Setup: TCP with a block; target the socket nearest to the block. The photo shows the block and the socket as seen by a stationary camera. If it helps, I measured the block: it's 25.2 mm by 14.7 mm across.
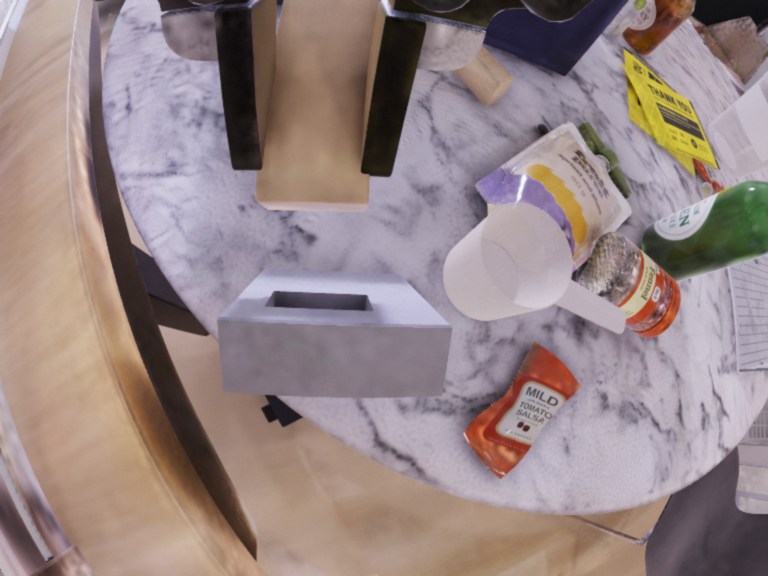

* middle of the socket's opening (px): (319, 300)
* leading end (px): (313, 206)
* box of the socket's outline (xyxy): [264, 290, 373, 311]
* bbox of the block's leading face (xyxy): [254, 201, 368, 212]
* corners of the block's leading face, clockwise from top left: (254, 201), (368, 203), (363, 212), (267, 210)
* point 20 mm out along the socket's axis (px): (323, 221)
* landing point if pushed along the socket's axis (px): (308, 302)
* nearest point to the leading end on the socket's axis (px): (324, 207)
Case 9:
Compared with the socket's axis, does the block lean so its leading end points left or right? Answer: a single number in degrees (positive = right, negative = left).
0.8
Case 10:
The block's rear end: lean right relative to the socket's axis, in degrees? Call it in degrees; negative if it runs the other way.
-0.8
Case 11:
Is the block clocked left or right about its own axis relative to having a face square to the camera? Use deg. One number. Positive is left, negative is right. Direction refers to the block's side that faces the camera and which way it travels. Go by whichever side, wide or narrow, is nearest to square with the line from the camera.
4.5
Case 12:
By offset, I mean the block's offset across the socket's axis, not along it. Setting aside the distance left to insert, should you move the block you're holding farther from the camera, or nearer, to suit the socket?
Farther
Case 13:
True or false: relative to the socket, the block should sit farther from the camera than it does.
True
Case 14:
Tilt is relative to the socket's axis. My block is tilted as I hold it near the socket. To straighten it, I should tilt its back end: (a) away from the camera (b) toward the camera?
b
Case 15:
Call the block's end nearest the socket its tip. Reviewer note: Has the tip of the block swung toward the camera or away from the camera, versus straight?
The tip has swung 8.8° toward the camera.
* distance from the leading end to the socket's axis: 3 mm
